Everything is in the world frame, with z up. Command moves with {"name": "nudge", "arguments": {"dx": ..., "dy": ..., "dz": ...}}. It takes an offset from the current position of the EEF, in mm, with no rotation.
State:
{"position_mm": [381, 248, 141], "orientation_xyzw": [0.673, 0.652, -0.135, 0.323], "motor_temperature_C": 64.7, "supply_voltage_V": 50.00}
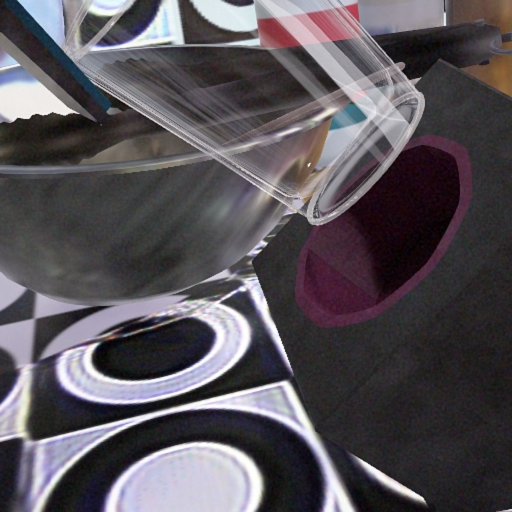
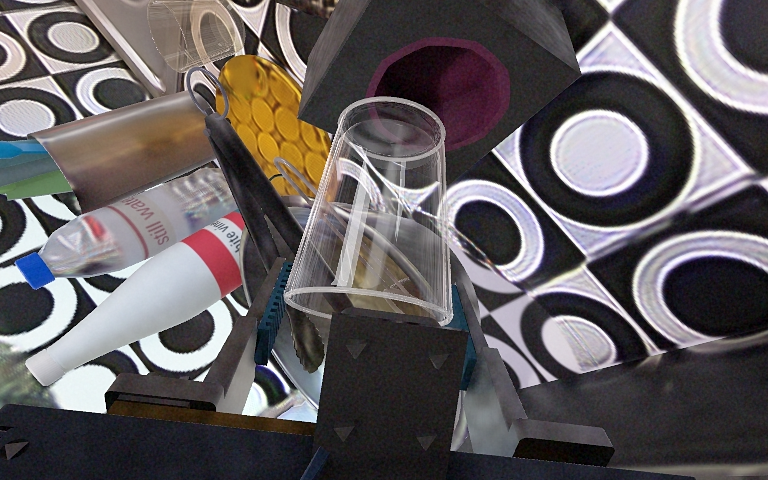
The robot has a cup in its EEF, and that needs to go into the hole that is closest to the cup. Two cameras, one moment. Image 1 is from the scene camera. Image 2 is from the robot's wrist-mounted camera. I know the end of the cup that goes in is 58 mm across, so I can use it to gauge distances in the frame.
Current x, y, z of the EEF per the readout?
[381, 248, 141]
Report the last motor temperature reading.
64.7 C
